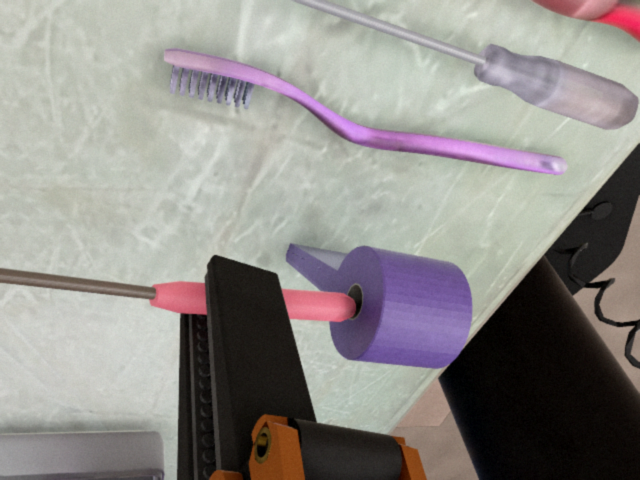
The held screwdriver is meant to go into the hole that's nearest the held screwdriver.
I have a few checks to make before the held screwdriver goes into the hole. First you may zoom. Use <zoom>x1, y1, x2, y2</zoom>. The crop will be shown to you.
<zoom>230, 230, 390, 390</zoom>
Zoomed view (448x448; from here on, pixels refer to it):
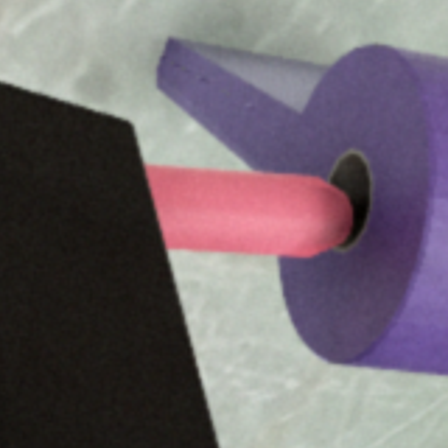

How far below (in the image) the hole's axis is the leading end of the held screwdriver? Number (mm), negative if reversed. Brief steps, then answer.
Leading end at (333, 218), hole at (347, 201)
Gap along the axis ≈ 2.9 mm
Pushed straight in, it lands at (354, 220)
Its miss has a component of 18.7 px down in the image
Scale that way ≈ 7.98 px/mm
Offset = 18.7 / 7.98 = 2.3 mm
Answer: 2.3

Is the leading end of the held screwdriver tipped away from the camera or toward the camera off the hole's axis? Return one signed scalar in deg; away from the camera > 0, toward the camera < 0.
16

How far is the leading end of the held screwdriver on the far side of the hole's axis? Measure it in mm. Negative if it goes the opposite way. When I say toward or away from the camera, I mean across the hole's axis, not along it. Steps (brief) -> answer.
Leading end at (333, 218), hole at (347, 201)
Gap along the axis ≈ 2.9 mm
Pushed straight in, it lands at (354, 220)
Its miss has a component of 9.6 px toward the camera
Scale that way ≈ 3.72 px/mm
Offset = 9.6 / 3.72 = 2.6 mm
Answer: -2.6

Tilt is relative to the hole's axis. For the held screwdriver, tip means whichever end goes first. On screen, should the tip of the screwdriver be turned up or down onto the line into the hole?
down

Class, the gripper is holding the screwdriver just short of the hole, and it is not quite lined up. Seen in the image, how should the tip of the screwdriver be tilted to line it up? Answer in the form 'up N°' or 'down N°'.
down 2°

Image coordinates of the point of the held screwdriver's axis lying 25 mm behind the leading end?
(176, 204)

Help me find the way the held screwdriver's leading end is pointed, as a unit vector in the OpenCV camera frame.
[0.75, 0.14, 0.64]

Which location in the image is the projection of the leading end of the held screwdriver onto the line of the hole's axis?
(327, 198)
